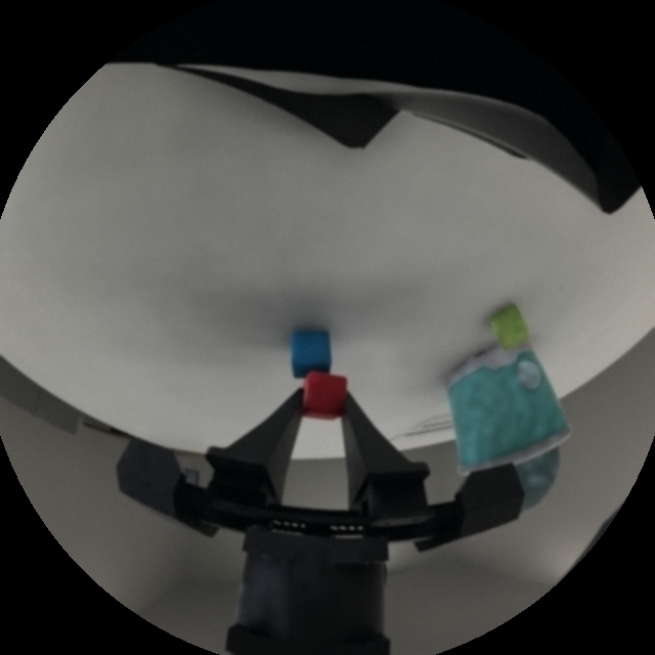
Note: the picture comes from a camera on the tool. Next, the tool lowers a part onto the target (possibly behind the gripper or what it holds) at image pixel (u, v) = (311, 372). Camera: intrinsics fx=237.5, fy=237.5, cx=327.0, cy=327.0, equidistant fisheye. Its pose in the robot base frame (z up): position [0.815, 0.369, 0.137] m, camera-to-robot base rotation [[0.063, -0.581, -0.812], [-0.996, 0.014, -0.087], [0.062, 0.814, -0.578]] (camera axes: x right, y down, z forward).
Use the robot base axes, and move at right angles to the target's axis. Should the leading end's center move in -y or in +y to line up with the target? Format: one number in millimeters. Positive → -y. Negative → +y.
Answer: -8
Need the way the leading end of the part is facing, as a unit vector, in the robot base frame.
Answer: [0.10, -0.12, -0.99]
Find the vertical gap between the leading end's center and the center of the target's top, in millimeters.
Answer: 5 mm
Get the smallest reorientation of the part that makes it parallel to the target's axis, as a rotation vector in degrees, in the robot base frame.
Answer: [7, 6, 0]
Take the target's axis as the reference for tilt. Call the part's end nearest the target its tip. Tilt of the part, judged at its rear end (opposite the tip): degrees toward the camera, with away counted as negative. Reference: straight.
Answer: -5°
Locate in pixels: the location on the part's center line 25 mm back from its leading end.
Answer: x=321, y=415
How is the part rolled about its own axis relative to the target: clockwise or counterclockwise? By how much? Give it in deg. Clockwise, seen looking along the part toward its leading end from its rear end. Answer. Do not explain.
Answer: clockwise, 13 degrees
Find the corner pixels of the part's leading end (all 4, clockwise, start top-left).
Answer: x=310, y=369, x=348, y=375, x=335, y=385, x=302, y=380
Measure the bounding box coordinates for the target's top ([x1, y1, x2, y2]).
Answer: [291, 363, 331, 380]
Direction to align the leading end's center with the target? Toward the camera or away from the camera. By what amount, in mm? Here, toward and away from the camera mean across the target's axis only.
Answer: 0 mm
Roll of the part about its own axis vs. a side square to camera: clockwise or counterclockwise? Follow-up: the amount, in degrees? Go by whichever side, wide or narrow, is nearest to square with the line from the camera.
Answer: clockwise, 14 degrees
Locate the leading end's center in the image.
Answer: x=324, y=378
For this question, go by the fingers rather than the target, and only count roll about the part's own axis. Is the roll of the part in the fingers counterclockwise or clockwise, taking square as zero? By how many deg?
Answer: clockwise, 15 degrees
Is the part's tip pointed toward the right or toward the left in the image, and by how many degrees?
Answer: Toward the right, 7°
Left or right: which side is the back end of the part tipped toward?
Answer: Left
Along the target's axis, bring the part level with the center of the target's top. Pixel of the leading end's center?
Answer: x=323, y=372
